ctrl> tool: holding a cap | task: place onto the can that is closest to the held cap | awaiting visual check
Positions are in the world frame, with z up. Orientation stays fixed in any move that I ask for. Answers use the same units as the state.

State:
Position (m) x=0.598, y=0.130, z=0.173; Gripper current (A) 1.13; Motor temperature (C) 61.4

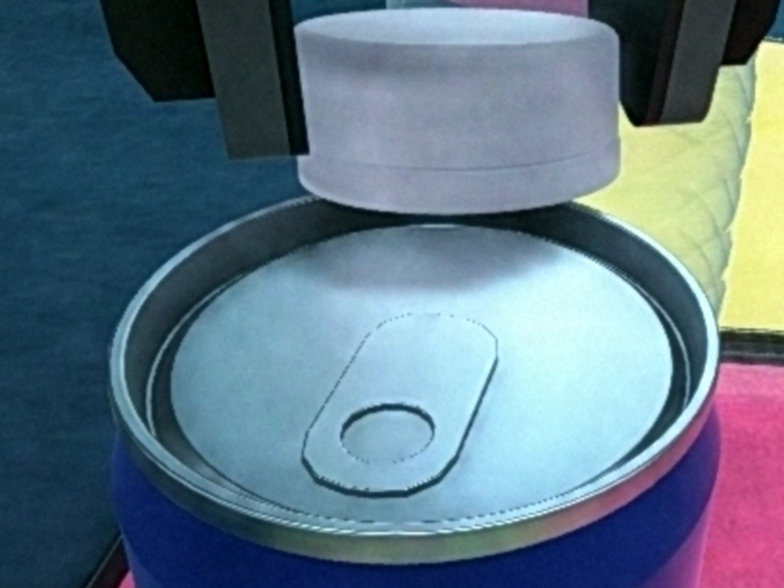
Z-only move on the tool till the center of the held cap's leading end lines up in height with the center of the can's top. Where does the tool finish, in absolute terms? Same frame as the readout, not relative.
x=0.598, y=0.130, z=0.167
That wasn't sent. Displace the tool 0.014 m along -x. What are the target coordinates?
x=0.584, y=0.130, z=0.173
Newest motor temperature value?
61.4 C
